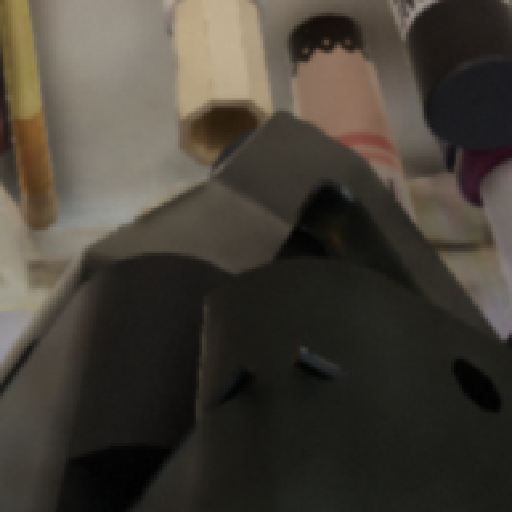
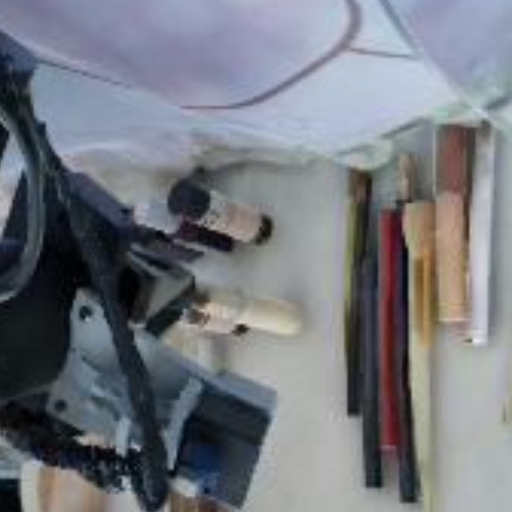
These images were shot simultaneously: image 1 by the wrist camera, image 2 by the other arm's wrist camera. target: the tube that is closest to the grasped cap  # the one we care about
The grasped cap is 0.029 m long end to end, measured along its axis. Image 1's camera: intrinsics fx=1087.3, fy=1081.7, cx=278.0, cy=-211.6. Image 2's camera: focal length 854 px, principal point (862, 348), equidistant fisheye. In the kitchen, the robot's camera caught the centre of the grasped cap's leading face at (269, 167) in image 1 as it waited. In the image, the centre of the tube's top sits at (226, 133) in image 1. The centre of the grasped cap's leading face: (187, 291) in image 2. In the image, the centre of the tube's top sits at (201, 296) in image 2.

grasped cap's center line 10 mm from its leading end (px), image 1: (293, 220)
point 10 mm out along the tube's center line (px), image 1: (231, 188)
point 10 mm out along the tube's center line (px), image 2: (188, 293)
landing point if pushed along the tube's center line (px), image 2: (193, 292)
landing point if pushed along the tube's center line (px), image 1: (266, 143)

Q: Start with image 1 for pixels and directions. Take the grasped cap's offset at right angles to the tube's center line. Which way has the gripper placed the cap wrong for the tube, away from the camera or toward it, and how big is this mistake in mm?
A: Away from the camera, 3 mm.

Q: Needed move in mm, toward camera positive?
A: 3 mm

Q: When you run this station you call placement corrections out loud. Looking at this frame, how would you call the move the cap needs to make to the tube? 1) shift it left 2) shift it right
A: 1

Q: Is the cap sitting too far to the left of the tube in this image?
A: No

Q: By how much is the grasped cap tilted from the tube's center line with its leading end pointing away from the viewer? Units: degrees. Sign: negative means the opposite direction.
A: 1

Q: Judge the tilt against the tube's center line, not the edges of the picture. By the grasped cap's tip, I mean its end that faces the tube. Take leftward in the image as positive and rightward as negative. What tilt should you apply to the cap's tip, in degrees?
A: -12°

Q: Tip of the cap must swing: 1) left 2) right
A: 2
